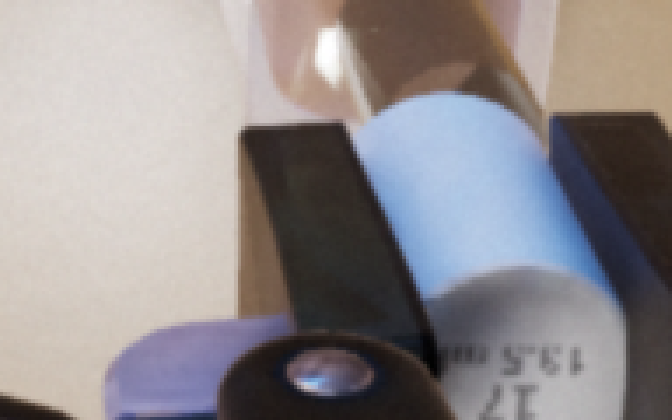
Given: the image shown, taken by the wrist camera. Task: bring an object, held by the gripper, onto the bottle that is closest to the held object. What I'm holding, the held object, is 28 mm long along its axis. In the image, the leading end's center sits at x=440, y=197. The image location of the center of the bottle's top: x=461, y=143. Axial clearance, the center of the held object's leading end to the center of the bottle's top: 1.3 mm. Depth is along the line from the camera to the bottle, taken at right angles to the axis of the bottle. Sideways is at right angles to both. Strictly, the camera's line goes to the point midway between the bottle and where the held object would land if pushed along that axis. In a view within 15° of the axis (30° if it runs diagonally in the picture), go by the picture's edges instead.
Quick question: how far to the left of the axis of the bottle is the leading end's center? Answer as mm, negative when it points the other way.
3.0
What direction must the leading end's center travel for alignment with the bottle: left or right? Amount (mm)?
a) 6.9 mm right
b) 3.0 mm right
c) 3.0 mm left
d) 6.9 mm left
b
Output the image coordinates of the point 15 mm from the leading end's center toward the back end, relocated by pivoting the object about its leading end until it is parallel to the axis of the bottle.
x=475, y=283
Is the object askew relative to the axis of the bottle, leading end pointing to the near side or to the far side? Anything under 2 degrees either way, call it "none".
none
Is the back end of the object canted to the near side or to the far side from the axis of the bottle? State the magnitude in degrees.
1 degree to the far side
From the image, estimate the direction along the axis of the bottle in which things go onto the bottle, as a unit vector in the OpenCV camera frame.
[0.00, -0.30, 0.95]
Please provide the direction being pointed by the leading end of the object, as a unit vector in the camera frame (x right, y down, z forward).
[-0.01, -0.32, 0.95]
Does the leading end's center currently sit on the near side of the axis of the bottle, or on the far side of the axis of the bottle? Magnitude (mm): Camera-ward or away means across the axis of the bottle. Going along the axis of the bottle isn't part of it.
2.9 mm to the far side
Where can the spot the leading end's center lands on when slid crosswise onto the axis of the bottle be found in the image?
x=464, y=149
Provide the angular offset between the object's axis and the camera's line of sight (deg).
26
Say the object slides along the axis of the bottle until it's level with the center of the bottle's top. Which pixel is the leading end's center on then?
x=437, y=190
